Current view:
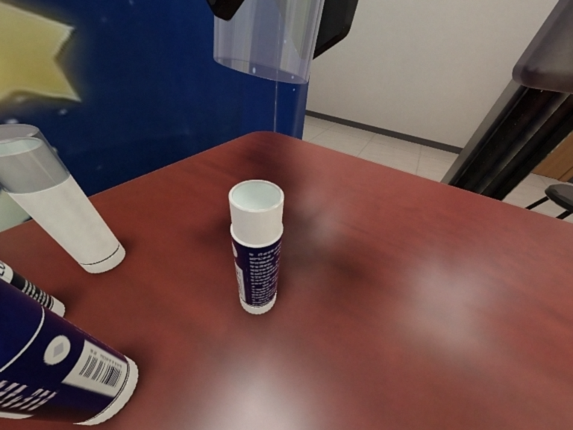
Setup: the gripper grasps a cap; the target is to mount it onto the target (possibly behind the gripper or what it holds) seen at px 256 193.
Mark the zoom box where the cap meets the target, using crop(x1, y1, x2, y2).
crop(150, 0, 450, 300)
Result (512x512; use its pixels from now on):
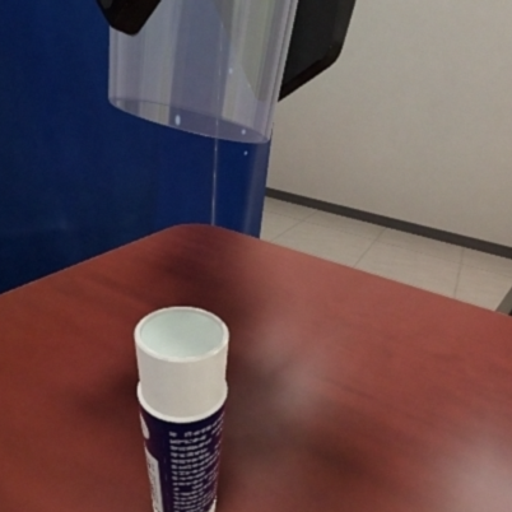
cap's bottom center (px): (192, 123)
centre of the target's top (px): (182, 330)
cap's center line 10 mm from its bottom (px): (201, 41)
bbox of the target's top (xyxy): [134, 306, 228, 360]
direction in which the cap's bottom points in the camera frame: [-0.19, 0.87, 0.46]
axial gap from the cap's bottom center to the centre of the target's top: 41.1 mm
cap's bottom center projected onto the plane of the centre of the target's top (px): (191, 333)
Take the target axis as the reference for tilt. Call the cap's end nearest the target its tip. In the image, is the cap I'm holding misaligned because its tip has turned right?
No
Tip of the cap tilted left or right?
Left
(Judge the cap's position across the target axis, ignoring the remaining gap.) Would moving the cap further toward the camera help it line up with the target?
No
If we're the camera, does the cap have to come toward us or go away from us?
away from us
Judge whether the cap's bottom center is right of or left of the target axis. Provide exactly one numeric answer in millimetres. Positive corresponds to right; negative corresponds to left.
2.0
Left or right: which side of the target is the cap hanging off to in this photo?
right
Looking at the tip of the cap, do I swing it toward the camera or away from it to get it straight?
Away
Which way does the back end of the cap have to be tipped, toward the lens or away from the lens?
Toward the lens
